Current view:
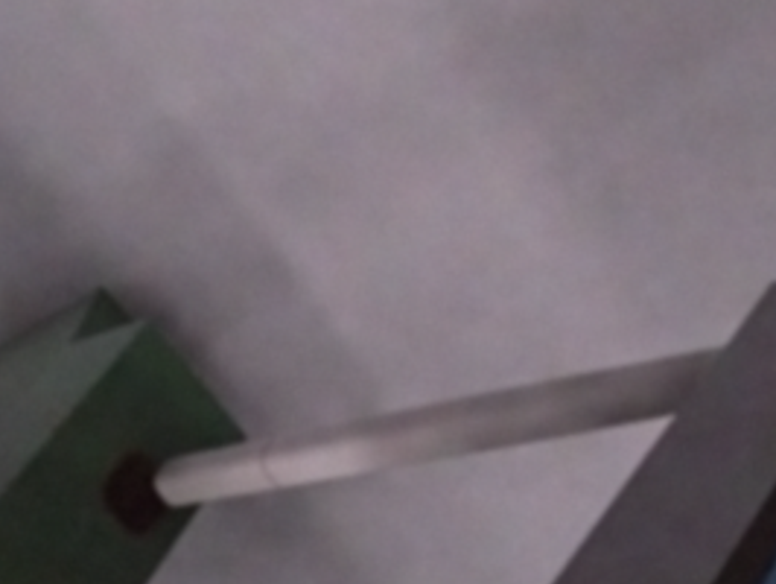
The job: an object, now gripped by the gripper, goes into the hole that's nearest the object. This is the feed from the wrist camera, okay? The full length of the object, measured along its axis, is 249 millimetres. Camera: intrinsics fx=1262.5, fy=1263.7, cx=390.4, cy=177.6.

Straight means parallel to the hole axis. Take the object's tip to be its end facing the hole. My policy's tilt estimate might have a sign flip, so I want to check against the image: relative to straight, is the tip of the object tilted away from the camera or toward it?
The tip is tilted toward the camera.
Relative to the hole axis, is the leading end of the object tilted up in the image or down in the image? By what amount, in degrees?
0°
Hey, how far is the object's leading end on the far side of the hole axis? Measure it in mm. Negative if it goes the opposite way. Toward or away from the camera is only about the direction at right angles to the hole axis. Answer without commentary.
4.2
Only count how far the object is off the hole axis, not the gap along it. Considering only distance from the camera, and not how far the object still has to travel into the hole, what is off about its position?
It is too far from the camera
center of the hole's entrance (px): (137, 493)
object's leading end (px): (170, 482)
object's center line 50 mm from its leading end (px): (393, 439)
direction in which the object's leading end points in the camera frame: [-0.75, 0.27, 0.60]
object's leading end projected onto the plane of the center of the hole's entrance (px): (156, 485)
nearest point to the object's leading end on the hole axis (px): (151, 490)
